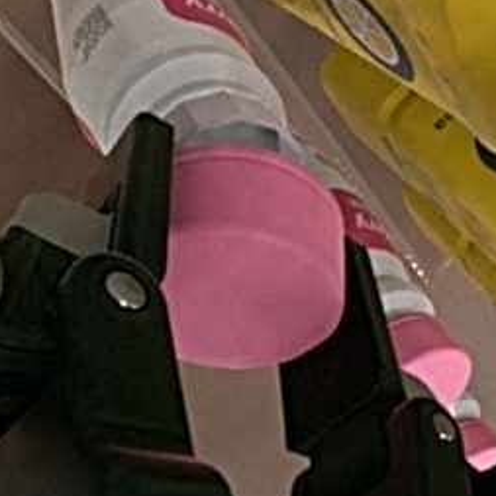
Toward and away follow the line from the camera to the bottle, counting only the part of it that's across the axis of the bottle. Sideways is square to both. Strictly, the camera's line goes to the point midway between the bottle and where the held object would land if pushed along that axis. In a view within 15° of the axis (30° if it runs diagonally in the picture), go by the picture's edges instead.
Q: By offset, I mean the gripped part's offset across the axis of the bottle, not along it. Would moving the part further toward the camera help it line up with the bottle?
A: No
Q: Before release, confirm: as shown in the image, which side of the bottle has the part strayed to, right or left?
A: Left
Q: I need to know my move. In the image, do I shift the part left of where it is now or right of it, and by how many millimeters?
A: Right of it, 3 mm
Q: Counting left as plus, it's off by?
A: 3 mm
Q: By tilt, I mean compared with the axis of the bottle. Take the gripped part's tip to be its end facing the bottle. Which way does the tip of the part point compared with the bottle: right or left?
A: Right
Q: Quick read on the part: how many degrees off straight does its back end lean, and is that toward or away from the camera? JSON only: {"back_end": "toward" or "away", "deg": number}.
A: {"back_end": "away", "deg": 3}
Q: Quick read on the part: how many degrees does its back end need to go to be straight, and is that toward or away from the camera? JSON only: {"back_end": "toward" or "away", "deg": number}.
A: {"back_end": "toward", "deg": 3}
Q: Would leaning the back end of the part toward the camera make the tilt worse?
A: No
